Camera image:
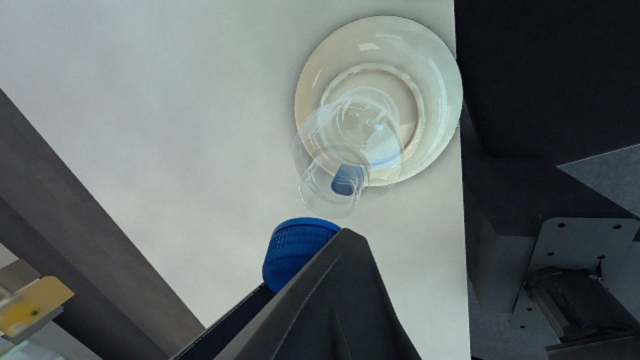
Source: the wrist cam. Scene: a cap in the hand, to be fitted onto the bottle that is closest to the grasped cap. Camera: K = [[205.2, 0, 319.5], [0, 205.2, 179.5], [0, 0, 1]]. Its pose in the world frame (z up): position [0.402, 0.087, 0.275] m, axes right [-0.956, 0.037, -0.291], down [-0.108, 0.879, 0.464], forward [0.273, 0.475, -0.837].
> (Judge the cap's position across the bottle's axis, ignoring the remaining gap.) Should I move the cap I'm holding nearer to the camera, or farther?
I should move it nearer.
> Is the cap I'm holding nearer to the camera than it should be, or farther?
It's farther than it should be.
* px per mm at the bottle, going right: 2.4
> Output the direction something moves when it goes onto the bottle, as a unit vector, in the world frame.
[0.00, 0.00, -1.00]
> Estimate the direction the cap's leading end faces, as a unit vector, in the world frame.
[0.20, -0.19, -0.96]
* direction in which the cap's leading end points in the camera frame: [0.08, -0.64, 0.77]
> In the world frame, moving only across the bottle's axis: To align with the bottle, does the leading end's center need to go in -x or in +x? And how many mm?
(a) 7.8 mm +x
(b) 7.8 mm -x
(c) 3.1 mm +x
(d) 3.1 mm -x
d
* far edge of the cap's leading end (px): (300, 261)
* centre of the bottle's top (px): (327, 194)
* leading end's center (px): (311, 242)
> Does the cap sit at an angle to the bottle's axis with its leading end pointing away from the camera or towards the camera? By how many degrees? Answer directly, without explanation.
towards, 6 degrees
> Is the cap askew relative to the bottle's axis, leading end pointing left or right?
left
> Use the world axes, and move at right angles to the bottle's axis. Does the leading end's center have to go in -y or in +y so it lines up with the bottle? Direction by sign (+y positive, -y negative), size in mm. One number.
-14.7
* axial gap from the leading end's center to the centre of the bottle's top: 14.4 mm
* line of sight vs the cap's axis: 57 degrees
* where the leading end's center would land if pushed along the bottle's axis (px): (321, 220)
